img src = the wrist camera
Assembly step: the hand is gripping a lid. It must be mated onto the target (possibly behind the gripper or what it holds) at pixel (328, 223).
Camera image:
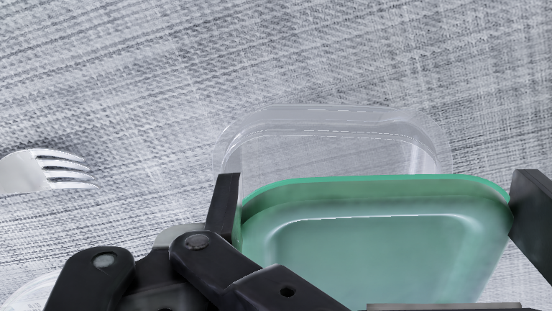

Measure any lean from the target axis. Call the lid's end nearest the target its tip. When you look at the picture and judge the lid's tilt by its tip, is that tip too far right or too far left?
The tip is too far left.
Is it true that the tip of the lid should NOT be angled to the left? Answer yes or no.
yes
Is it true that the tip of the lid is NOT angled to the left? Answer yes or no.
no
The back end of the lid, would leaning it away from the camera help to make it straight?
No
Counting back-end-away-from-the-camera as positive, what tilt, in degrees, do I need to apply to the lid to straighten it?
-12 degrees
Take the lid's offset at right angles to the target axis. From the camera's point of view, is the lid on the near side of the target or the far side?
The near side.
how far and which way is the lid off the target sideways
13 mm right
